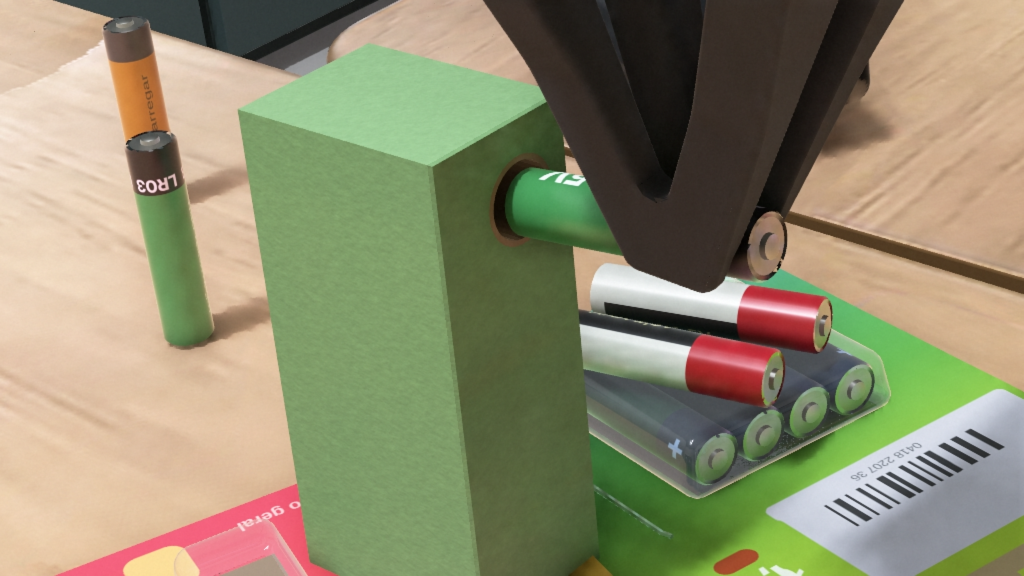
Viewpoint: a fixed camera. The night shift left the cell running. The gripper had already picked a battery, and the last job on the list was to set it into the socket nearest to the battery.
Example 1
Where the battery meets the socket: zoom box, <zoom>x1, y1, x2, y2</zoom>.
<zoom>430, 120, 600, 290</zoom>
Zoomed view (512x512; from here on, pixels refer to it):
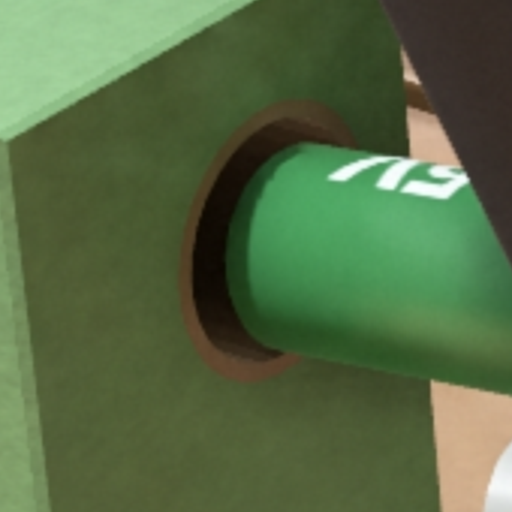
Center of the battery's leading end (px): (287, 245)
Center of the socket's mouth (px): (274, 240)
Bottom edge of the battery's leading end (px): (264, 347)
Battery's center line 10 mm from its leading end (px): (444, 274)
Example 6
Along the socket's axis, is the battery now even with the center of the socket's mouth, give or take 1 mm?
Yes
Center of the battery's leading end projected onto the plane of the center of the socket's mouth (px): (279, 242)
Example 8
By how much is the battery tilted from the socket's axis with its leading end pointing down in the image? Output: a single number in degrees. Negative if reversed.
5
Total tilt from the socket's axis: 5°
